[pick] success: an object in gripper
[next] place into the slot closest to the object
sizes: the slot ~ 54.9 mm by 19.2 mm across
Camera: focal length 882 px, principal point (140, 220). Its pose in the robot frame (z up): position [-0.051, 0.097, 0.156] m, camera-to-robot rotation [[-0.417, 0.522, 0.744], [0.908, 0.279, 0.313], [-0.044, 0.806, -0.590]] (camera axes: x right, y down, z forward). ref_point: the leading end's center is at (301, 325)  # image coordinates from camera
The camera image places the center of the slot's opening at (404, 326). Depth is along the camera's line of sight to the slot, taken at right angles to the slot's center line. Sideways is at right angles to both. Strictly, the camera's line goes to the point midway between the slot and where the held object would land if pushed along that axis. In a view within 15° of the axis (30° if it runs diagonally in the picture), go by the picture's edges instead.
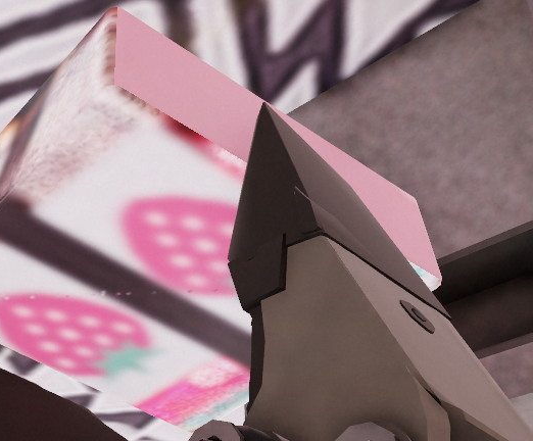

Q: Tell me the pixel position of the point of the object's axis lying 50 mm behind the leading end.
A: (67, 173)
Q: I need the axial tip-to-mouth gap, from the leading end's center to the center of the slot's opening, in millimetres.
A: 26.8 mm
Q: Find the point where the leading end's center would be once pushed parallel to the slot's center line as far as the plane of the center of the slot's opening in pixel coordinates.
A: (390, 379)
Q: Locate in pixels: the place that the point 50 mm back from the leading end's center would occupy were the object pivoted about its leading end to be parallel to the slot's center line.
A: (77, 188)
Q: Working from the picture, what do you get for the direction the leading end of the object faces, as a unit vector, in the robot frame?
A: [0.28, 0.96, 0.09]
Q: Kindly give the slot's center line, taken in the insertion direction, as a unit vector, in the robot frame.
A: [0.34, 0.94, 0.00]
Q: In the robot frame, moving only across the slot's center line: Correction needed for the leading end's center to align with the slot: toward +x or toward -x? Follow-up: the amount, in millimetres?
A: -x, 4.1 mm
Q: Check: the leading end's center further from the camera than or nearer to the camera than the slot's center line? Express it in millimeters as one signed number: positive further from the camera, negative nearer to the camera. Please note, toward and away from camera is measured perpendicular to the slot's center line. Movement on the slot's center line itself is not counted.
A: -4.0
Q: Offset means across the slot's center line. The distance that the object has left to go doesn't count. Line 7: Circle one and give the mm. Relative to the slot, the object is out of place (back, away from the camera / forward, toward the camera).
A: Forward, toward the camera, 4.0 mm
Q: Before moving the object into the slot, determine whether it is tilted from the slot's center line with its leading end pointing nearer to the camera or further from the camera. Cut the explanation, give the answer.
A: nearer
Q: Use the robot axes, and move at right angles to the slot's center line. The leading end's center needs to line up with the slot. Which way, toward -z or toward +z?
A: -z
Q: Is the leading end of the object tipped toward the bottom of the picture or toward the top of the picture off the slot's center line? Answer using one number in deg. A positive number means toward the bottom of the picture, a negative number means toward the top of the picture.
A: 1
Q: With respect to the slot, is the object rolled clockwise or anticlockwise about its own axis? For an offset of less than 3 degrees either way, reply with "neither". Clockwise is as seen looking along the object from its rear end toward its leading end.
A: anticlockwise
